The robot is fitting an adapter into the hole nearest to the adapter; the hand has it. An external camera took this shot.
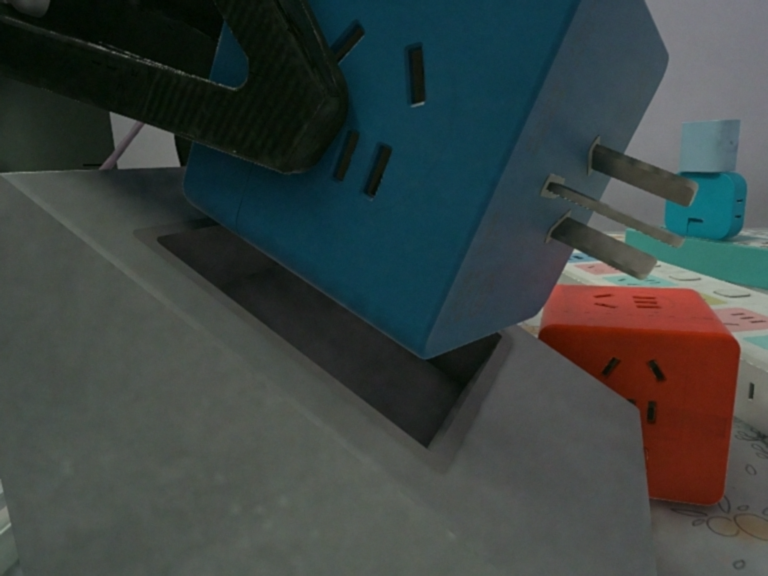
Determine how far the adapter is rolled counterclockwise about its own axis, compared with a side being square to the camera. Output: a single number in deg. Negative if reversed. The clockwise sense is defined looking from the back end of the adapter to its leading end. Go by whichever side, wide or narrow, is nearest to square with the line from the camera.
-30

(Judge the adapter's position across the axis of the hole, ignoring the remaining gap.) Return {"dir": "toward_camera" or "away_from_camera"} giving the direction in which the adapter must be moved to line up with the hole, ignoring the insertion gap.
{"dir": "away_from_camera"}

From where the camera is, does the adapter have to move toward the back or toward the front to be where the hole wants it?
back

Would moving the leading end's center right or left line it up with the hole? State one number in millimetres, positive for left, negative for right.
-1

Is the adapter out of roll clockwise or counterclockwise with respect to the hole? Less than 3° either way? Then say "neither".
Clockwise

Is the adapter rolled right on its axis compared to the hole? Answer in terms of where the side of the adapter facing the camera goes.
No

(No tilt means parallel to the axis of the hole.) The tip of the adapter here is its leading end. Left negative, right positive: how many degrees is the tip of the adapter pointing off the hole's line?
8°

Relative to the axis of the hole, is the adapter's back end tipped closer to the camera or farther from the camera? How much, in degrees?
4° farther

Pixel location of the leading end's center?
[374, 265]

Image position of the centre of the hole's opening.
[359, 296]

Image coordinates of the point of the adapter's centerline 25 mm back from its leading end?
[419, 152]

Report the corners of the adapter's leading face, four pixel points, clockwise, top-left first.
[180, 203], [351, 212], [537, 317], [418, 365]

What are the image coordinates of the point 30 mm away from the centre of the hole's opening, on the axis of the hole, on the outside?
[427, 180]

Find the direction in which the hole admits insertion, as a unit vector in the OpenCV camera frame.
[-0.48, 0.79, 0.39]

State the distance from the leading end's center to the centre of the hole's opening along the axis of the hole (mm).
10

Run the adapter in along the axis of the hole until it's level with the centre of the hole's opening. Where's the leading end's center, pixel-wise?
[354, 300]
